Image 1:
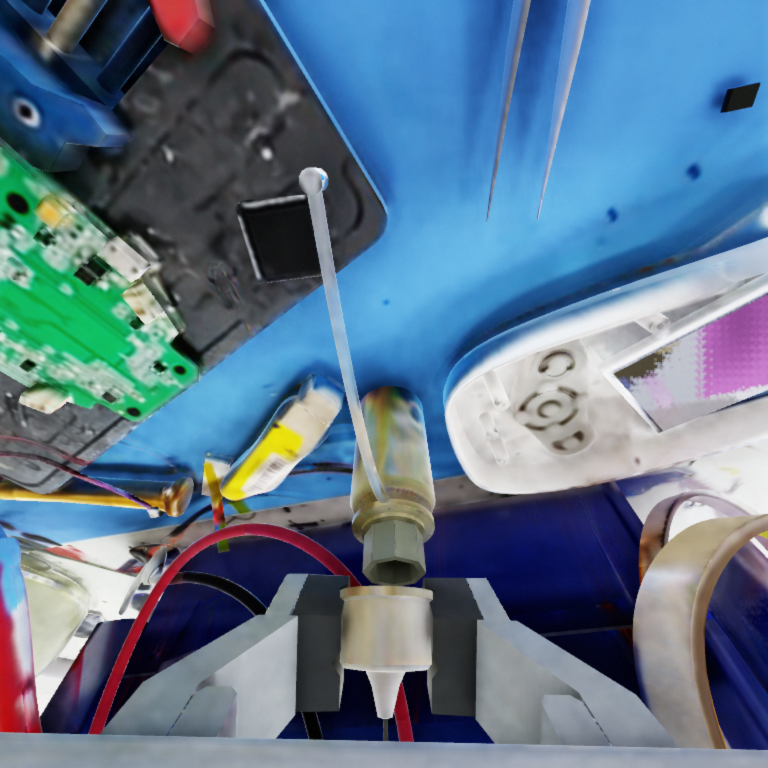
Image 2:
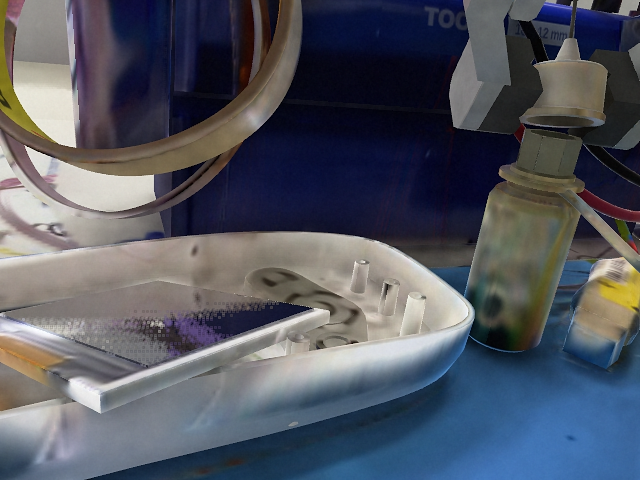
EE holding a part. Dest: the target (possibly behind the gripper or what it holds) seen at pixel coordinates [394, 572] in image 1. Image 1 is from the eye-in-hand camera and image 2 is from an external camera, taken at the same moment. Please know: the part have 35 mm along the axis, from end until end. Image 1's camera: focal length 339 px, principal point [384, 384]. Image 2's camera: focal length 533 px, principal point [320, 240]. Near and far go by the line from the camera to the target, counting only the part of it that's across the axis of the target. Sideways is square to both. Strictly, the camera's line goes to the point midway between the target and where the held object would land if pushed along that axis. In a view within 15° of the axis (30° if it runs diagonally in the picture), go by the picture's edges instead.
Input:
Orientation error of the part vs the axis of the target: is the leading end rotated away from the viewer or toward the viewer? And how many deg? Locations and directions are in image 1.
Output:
Toward, 17 degrees
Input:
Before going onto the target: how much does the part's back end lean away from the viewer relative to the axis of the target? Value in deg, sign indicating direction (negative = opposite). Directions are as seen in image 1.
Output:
17
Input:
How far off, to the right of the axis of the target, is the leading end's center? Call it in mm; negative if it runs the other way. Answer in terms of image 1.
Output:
-1.8
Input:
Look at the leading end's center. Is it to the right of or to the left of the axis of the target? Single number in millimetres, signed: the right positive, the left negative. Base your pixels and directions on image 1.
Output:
-1.8
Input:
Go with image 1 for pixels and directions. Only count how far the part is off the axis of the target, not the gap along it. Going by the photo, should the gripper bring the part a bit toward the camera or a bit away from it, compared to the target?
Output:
A bit toward the camera, 2.0 mm.
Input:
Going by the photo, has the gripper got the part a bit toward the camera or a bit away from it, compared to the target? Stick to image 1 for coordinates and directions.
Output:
A bit away from the camera, 2.0 mm.
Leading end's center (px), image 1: [386, 591]
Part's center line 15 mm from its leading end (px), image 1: [385, 685]
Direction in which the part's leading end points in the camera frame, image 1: [0.02, -0.79, 0.61]
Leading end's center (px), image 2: [559, 121]
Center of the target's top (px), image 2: [552, 134]
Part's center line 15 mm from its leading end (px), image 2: [568, 57]
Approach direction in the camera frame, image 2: [-0.12, 0.92, 0.37]
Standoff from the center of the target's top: 3.0 mm
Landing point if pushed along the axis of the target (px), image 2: [555, 133]
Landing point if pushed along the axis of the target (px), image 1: [386, 577]
